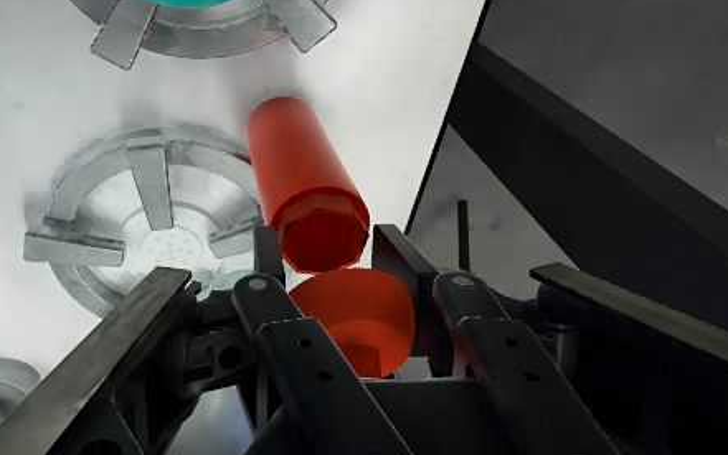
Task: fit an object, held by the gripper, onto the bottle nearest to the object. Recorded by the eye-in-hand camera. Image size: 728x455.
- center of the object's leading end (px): [343, 311]
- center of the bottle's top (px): [323, 243]
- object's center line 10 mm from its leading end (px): [351, 345]
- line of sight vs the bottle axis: 42°
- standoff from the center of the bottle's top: 31 mm
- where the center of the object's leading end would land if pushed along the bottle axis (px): [321, 235]
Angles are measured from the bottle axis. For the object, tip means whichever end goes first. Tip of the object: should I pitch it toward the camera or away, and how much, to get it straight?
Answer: Away, 6°
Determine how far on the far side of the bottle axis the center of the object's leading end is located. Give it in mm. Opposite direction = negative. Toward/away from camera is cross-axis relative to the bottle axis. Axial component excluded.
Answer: -4
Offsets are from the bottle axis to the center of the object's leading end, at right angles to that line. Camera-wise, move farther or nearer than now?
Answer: Farther
